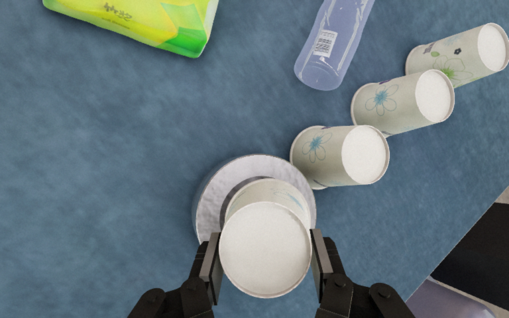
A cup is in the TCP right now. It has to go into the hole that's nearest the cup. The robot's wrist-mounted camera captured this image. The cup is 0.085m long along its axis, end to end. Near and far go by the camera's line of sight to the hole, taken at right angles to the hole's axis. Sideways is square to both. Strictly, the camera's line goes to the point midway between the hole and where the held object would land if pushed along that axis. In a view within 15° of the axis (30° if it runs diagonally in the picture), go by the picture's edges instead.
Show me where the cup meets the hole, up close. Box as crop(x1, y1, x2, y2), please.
crop(140, 80, 370, 310)
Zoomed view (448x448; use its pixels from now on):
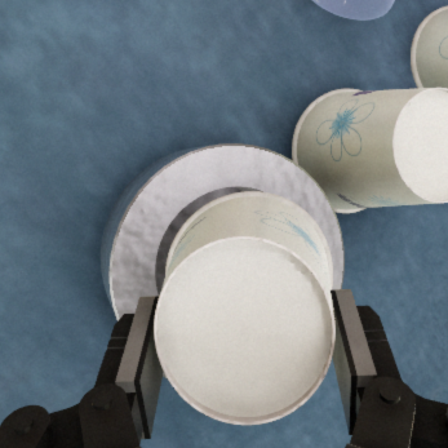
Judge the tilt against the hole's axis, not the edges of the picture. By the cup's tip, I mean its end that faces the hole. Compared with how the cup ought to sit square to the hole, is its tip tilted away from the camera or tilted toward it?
Away from the camera
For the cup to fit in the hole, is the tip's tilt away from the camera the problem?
Yes
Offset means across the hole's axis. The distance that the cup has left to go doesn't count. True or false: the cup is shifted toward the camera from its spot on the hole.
False
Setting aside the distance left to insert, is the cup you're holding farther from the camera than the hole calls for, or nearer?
Farther
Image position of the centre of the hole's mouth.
(235, 267)
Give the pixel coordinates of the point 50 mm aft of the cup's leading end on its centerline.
(249, 302)
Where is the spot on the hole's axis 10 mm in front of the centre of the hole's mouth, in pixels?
(242, 271)
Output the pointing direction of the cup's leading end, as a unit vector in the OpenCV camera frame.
[0.06, 0.05, 1.00]
